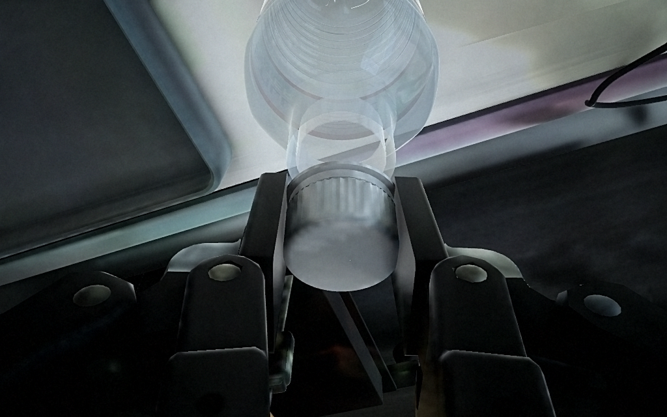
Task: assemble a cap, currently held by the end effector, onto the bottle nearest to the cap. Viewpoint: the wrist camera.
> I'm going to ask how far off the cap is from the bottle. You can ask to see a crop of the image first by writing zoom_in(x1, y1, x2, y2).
zoom_in(230, 30, 480, 280)
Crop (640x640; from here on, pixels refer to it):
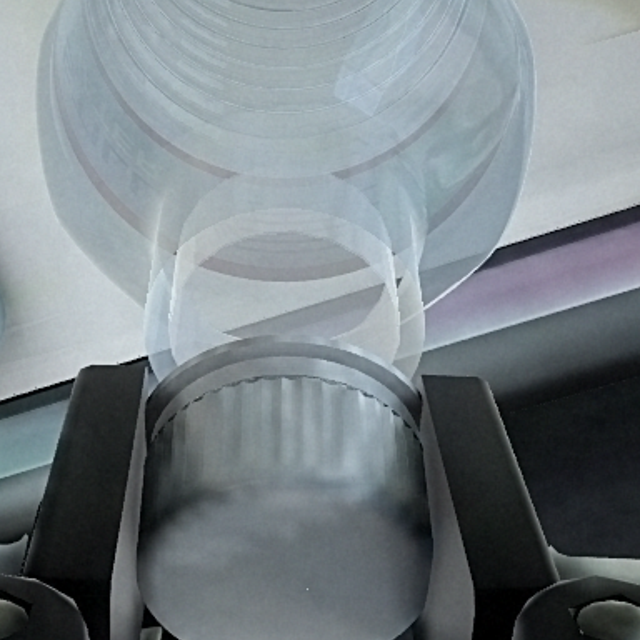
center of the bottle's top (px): [284, 334]
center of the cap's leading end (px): [285, 445]
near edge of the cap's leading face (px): [286, 330]
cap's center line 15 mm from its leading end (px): [286, 571]
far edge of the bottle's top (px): [283, 428]
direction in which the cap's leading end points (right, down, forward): [0.00, -0.71, 0.70]
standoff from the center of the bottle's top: 11 mm
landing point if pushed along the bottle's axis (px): [285, 375]
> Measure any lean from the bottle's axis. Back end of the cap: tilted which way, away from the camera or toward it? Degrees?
Away from the camera, 8°
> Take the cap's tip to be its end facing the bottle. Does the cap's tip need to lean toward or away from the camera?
It needs to lean away from the camera.
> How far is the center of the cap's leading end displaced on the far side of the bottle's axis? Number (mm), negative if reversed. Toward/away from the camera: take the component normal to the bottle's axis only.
5
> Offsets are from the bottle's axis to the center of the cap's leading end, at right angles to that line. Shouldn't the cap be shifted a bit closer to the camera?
Yes
